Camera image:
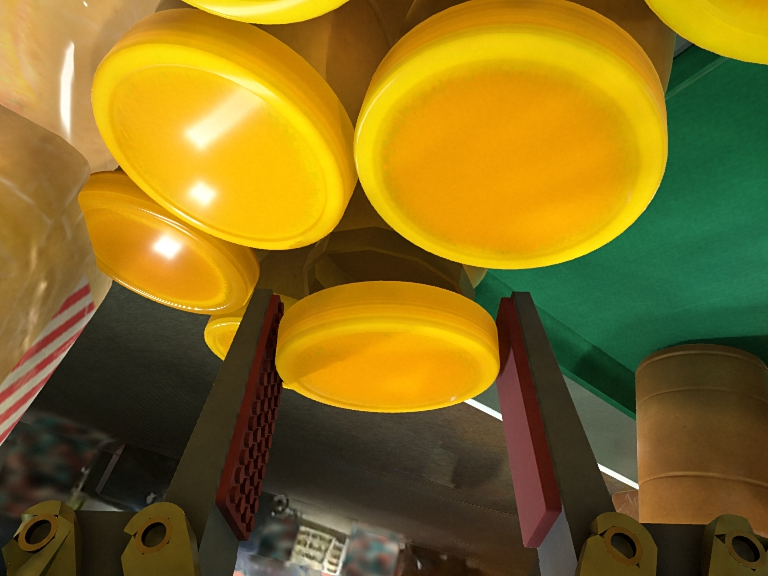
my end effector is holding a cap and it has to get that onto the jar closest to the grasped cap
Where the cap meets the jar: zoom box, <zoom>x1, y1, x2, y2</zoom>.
<zoom>210, 140, 570, 500</zoom>
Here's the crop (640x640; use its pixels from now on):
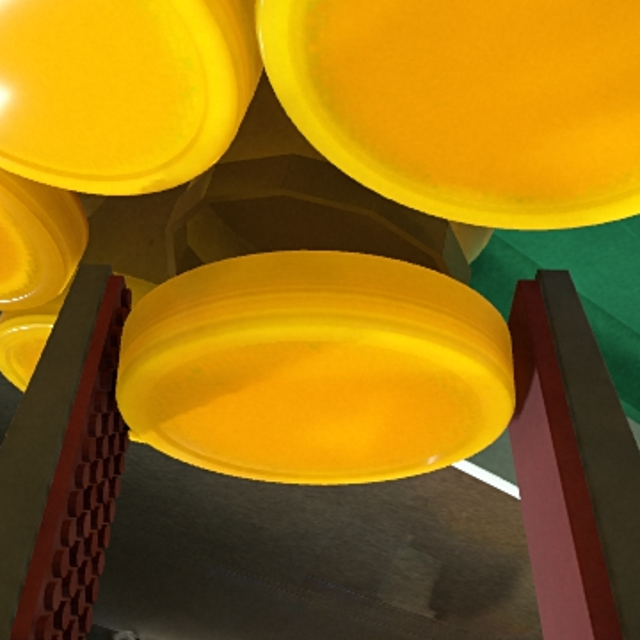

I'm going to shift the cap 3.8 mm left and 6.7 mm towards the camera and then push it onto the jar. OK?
Not yet. That move goes the wrong way. Swing the cap's rear end 12 degrees left, pivoting on its leading end. Shift the cap 3.8 mm left and 6.7 mm away from the camera. Then guide it straight on.
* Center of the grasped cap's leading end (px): (315, 358)
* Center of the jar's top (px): (309, 289)
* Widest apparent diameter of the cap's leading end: 388 px
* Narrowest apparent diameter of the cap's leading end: 181 px
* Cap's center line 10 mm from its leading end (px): (314, 419)
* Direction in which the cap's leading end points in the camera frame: [0.02, -0.83, 0.55]
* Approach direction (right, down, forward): [0.23, -0.81, 0.54]
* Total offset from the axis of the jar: 7.7 mm
